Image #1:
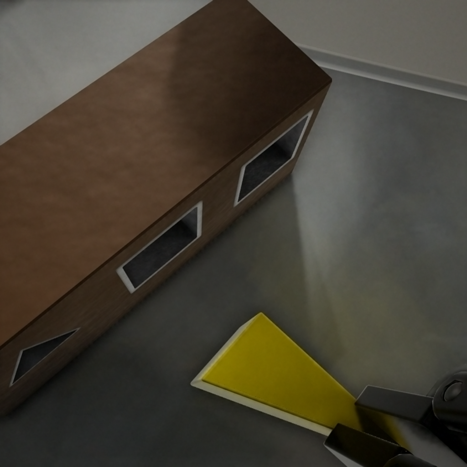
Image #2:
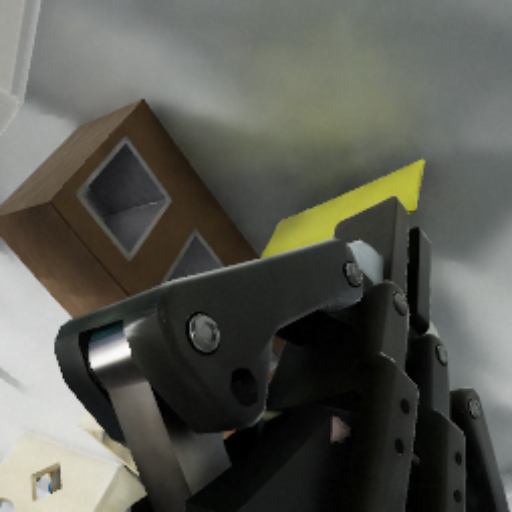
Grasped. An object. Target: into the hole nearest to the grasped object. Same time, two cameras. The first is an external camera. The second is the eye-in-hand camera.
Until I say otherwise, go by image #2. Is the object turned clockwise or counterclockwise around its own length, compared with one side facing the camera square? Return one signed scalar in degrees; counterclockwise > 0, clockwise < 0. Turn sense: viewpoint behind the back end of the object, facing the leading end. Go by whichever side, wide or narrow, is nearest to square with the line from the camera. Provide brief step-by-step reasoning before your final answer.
Across its leading end, its midline runs from [267, 244] to [305, 294]
Square to the camera, that would run from [275, 236] to [298, 303]
So it's rolled about 31° counterclockwise
Final answer: 31
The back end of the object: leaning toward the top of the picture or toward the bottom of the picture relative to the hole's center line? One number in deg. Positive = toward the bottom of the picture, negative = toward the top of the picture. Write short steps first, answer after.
Leading end at [286, 270]
50 mm back along its center line: [412, 225]
If it were straight, that would be at [417, 242]
The difference has a component of 17.7 px toward the top of the picture
At about 3.14 px/mm, that's 17.7 / 3.14 = 5.6 mm
Its back end leans asin(5.6 / 50) = 6° that way, so its leading end points toward the bottom of the picture
Final answer: -6
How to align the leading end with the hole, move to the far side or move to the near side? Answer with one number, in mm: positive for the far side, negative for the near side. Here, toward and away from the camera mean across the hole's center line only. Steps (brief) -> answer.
Image #2: leading end at [286, 270], hole at [199, 286]
Image #1: leading end at [223, 349], hole at [164, 250]
Let g be the gap along the axis, d the offset away from image #2's camera, and s the offset downward in image #2
s ≈ -0.9 mm
In image #2 it looks 31.2 mm out along the axis: 0.74 g + 0.67 d = 31.2
In image #1 it looks -6.7 mm across the axis (right is positive): -0.76 d - 0.65 s = -6.7
Solving: g = 33.5 mm, d = 9.6 mm
Final answer: -9.6
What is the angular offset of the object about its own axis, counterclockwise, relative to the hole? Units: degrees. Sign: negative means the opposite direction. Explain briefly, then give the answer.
Across its leading end, its midline runs from [267, 244] to [305, 294]
Matched to the hole, that would run from [266, 246] to [306, 292]
So it's rolled about 6° clockwise
Final answer: -6
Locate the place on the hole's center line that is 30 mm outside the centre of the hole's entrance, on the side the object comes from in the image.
[263, 276]
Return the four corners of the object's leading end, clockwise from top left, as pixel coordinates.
[279, 220], [316, 270], [294, 321], [253, 269]
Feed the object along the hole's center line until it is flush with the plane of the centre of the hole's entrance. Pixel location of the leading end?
[215, 281]
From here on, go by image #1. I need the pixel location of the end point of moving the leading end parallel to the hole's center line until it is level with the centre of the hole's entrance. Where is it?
[151, 268]
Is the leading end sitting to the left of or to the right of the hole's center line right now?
Left
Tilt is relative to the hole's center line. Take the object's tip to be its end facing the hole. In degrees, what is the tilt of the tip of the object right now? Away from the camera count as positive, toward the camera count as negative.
-5°
